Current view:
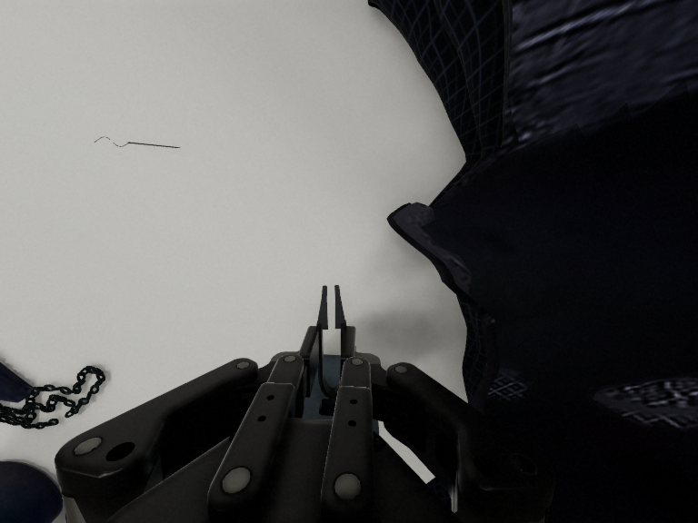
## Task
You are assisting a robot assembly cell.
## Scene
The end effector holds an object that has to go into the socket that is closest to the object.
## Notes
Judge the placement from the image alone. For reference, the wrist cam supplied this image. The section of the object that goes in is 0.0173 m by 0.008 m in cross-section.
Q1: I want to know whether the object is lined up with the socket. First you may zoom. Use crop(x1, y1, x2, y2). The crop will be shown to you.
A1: crop(250, 290, 400, 440)
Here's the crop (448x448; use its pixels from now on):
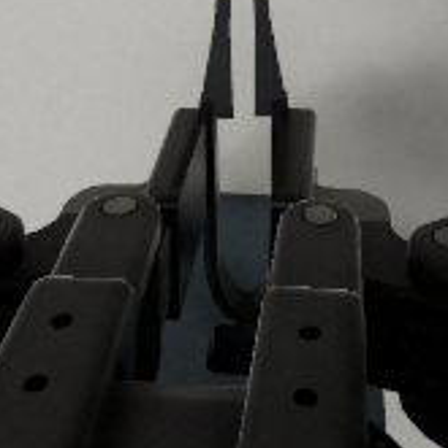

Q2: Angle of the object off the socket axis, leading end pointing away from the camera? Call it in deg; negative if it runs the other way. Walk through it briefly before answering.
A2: If it were straight, the object would be seen about 49° from end-on
It's seen about 45° from end-on
Its rear end leans 49 - 45 = 4° toward the camera, so its leading end points away from the camera
Final answer: +4

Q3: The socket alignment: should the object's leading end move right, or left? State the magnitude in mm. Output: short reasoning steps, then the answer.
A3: Leading end at (246, 313), socket at (261, 350)
Gap along the axis ≈ 2.6 mm
Pushed straight in, it lands at (246, 323)
Its miss has a component of 15.9 px left
Scale that way ≈ 4.71 px/mm
Offset = 15.9 / 4.71 = 3.4 mm
Final answer: right, 3.4 mm

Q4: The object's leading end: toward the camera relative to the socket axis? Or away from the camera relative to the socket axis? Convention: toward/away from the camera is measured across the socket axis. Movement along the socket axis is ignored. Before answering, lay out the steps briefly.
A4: Leading end at (246, 313), socket at (261, 350)
Gap along the axis ≈ 2.6 mm
Pushed straight in, it lands at (246, 323)
Its miss has a component of 27.0 px away from the camera
Scale that way ≈ 3.6 px/mm
Offset = 27.0 / 3.6 = 7.5 mm
Final answer: away

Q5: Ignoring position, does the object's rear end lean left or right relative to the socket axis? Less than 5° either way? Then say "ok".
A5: ok

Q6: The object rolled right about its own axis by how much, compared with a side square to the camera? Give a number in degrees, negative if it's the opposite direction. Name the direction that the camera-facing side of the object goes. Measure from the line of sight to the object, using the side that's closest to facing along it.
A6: -5
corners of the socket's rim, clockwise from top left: (212, 323), (316, 329), (315, 379), (203, 372)
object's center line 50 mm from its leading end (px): (243, 113)
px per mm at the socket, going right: 4.8
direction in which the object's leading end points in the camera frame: [-0.01, 0.95, 0.32]
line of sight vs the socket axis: 46°
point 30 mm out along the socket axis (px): (265, 226)
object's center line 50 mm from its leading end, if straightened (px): (251, 104)
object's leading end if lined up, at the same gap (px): (262, 339)
